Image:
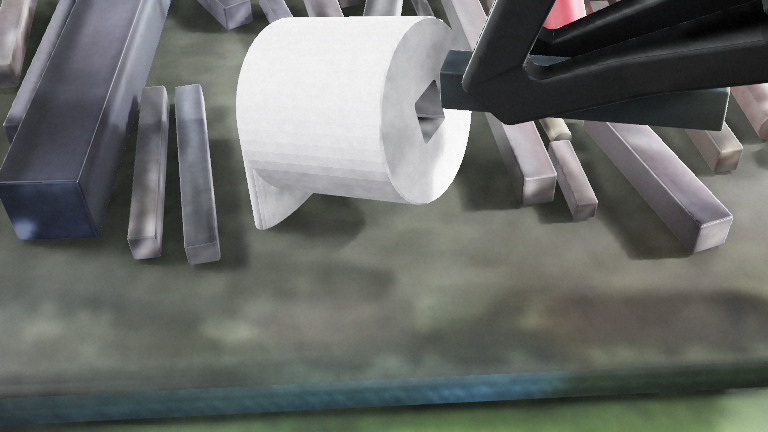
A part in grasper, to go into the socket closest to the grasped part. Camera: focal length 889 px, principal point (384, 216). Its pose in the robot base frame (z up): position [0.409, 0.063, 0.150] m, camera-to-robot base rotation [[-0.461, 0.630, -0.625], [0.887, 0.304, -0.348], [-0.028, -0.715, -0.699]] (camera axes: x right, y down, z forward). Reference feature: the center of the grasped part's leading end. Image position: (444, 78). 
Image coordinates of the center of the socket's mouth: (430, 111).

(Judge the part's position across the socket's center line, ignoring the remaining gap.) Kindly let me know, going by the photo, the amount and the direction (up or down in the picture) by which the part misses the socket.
Up, 7.5 mm

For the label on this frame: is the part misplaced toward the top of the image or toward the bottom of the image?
Top

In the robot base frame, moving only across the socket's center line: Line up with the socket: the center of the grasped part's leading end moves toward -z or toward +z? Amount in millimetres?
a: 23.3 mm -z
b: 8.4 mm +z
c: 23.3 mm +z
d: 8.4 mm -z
d

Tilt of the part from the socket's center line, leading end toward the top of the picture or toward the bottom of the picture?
Up

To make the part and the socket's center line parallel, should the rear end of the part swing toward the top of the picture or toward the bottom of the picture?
Up

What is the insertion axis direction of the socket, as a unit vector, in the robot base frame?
[0.00, -0.96, -0.26]

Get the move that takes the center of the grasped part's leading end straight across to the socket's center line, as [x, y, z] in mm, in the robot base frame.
[0.4, 2.3, -8.4]

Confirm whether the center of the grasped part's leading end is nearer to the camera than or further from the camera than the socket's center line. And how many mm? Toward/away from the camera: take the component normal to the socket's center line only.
4.5 mm nearer

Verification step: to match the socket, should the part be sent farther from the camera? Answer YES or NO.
YES

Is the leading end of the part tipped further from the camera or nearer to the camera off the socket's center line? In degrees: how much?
16.1 deg nearer

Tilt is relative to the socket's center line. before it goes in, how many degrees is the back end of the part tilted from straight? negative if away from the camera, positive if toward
-16.1°

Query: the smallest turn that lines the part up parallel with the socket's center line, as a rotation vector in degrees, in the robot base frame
[11, 3, -12]
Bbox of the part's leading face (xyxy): [438, 48, 449, 110]
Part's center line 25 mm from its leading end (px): (557, 87)
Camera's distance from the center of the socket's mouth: 20.8 cm
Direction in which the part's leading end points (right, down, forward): [-0.96, -0.11, 0.26]
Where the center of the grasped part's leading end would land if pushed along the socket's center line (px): (422, 78)
